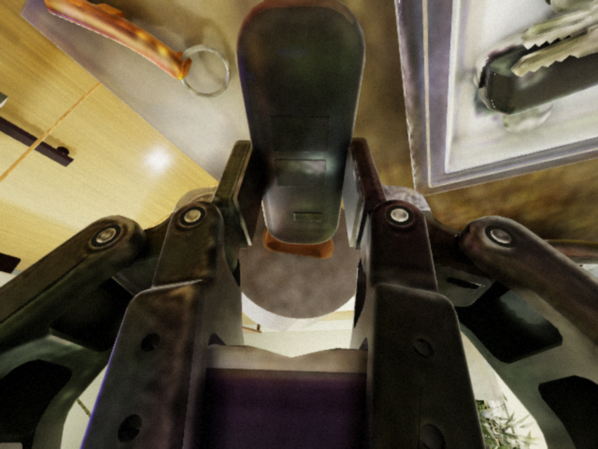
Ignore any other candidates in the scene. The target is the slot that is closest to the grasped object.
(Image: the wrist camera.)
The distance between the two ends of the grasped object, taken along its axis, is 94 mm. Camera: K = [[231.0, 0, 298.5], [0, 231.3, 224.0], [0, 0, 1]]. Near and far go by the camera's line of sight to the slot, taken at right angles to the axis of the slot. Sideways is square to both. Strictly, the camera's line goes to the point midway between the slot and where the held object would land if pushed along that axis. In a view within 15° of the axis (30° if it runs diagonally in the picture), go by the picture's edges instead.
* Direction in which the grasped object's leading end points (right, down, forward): [0.02, 0.67, 0.74]
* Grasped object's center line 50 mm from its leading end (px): [300, 156]
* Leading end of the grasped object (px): [302, 238]
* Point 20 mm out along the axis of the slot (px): [307, 223]
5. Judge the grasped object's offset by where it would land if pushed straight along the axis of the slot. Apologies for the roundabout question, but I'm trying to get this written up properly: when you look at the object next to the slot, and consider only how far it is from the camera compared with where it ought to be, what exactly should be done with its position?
Move it farther from the camera
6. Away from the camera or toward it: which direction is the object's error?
Toward the camera.
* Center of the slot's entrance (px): [298, 241]
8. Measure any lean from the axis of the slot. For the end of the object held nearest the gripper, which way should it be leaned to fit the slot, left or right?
right
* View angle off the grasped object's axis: 39°
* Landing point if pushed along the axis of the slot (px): [299, 245]
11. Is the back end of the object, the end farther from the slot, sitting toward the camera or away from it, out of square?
Away from it
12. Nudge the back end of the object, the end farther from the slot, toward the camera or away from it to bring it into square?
Toward the camera
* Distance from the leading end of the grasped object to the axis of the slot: 2.4 mm
